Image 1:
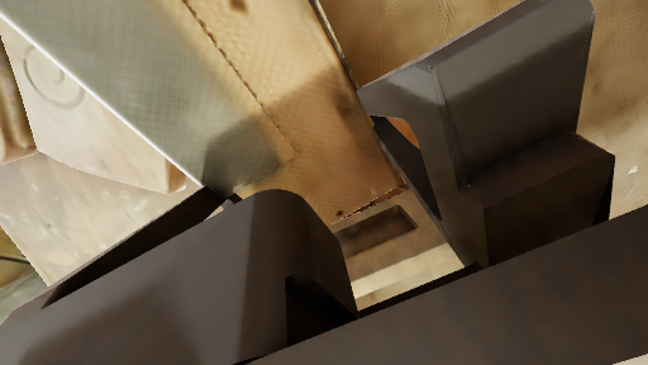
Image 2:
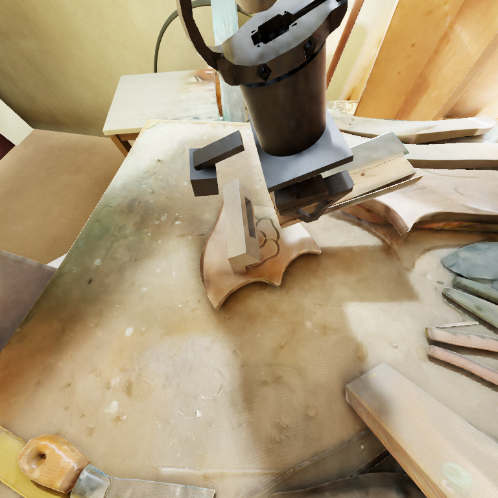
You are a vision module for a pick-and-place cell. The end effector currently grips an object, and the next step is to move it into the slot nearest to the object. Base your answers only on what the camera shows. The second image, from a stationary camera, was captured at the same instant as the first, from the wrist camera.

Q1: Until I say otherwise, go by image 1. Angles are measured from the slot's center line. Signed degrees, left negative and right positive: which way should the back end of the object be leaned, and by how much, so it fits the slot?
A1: +8.8°

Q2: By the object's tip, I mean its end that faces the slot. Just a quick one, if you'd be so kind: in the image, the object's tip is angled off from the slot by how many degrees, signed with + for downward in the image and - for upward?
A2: +8.4°

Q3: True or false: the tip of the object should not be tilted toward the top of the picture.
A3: False
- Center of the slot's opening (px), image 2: [250, 217]
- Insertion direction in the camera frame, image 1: [0.38, 0.59, 0.71]
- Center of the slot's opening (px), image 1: [360, 236]
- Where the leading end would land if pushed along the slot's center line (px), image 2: [250, 217]
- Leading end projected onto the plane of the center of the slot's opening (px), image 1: [360, 236]
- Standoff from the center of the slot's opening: 36 mm
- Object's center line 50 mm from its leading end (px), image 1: [283, 133]
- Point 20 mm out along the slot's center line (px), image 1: [350, 221]
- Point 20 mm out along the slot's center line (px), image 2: [262, 212]
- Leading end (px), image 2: [273, 207]
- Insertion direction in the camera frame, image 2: [-0.87, 0.28, 0.41]
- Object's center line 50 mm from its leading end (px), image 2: [311, 193]
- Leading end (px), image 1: [340, 206]
